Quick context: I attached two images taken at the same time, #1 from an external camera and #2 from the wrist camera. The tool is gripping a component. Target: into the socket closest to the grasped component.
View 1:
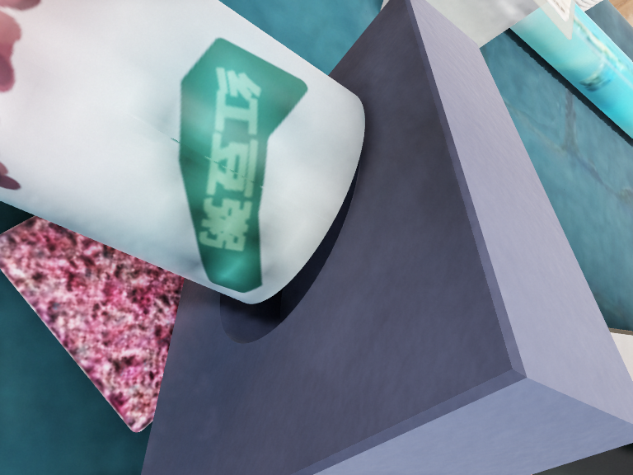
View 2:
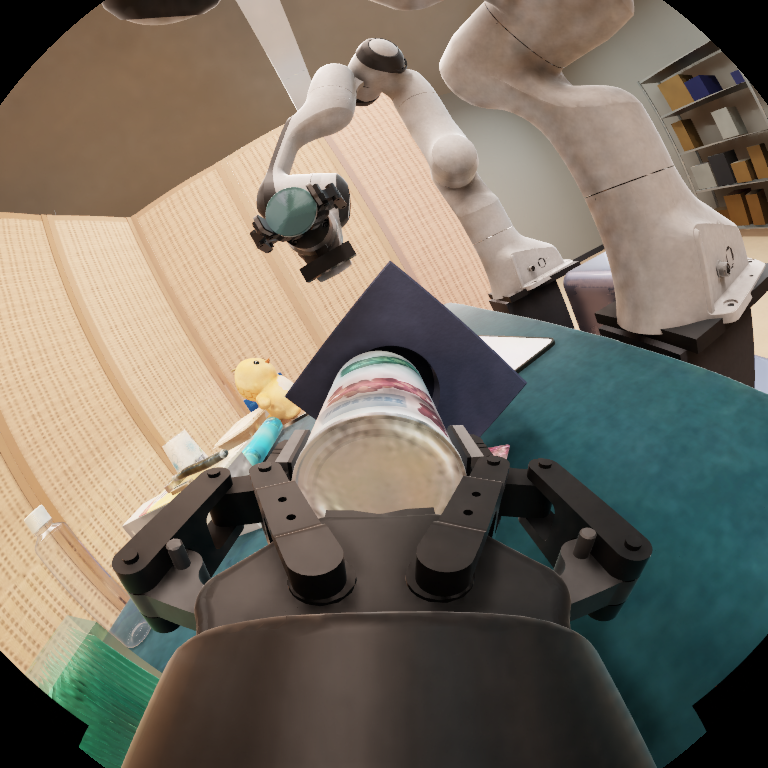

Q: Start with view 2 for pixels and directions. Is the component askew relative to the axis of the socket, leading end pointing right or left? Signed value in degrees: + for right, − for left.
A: +1
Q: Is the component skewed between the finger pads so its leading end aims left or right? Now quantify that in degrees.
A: 0°
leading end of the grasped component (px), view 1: (290, 195)
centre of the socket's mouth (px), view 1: (280, 222)
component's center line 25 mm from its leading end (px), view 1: (210, 152)
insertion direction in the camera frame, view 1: [0.81, 0.40, 0.44]
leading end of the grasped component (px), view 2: (378, 397)
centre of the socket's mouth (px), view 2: (390, 395)
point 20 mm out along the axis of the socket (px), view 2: (392, 405)
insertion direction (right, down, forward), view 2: [-0.03, -0.27, 0.96]
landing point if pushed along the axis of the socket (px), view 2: (378, 396)
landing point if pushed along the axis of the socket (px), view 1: (293, 196)
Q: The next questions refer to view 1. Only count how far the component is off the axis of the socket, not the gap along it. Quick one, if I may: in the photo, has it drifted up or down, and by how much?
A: Up, 8.2 mm
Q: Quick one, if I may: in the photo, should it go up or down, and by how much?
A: Down, 8.2 mm
